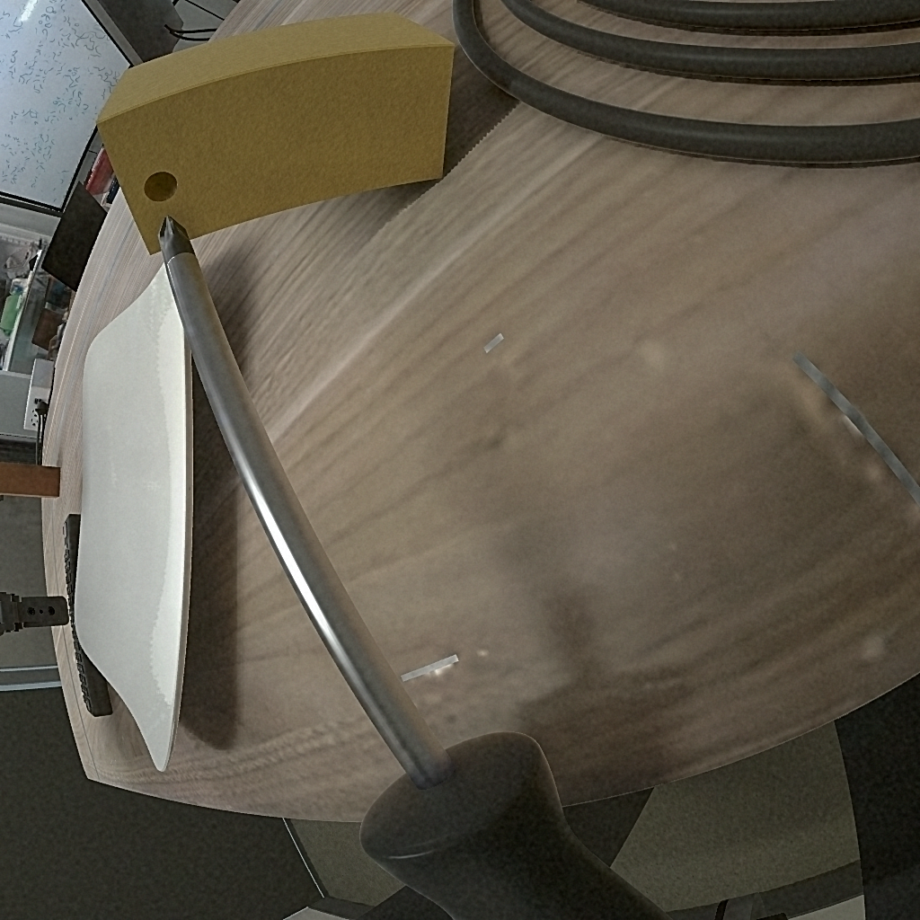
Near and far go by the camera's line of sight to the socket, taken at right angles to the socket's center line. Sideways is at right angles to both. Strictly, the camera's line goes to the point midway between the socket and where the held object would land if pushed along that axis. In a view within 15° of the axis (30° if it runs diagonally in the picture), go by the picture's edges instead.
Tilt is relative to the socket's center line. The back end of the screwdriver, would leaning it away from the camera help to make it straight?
No

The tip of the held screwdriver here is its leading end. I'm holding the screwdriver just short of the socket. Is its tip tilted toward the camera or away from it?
Toward the camera.

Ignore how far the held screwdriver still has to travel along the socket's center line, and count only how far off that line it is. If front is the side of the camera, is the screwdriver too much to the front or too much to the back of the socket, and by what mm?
Too much to the back, 4.5 mm.

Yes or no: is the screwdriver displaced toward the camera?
No

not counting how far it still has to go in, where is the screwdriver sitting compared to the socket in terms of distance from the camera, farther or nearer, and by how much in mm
farther, 4.5 mm

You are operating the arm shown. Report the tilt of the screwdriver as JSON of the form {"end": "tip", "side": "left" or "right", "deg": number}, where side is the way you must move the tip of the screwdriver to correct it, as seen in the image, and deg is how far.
{"end": "tip", "side": "right", "deg": 12}

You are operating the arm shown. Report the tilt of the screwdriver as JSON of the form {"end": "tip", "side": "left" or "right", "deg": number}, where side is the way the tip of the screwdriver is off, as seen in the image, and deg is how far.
{"end": "tip", "side": "left", "deg": 12}

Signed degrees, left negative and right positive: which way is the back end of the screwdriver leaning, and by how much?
+12°

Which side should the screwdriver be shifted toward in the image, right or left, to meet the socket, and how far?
Left, 2.0 mm

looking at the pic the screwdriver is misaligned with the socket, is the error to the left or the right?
to the right
